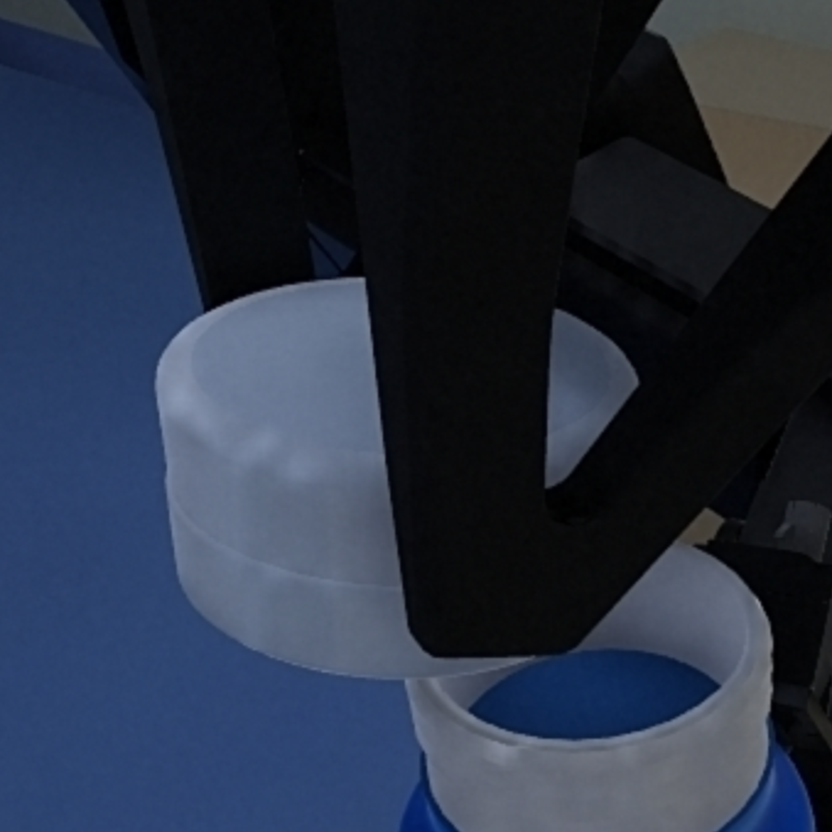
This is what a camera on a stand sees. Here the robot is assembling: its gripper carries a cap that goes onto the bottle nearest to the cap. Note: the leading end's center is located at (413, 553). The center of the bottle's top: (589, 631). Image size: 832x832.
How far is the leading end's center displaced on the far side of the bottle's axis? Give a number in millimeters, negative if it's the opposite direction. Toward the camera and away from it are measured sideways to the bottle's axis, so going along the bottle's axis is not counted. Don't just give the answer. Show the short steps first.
Leading end at (413, 553), bottle at (589, 631)
Gap along the axis ≈ 6.0 mm
Pushed straight on, it lands at (422, 603)
Its miss has a component of 49.2 px to the far side
Scale that way ≈ 6.37 px/mm
Offset = 49.2 / 6.37 = 7.7 mm
=> +7.7
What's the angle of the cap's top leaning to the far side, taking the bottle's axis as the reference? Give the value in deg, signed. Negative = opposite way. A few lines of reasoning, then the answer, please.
Leading end at (413, 553)
10 mm back along its center line: (411, 461)
If it were straight, that would be at (396, 465)
The difference has a component of 3.5 px to the far side
At about 5.88 px/mm, that's 3.5 / 5.88 = 0.6 mm
Its top leans asin(0.6 / 10) = 3° that way, so its leading end points to the near side
=> +3
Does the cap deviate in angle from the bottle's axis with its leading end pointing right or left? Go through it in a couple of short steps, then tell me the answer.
Leading end at (413, 553)
10 mm back along its center line: (411, 461)
If it were straight, that would be at (396, 465)
The difference has a component of 14.8 px right
At about 11.4 px/mm, that's 14.8 / 11.4 = 1.3 mm
Its top leans asin(1.3 / 10) = 7° that way, so its leading end points left
=> left
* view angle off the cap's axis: 58°
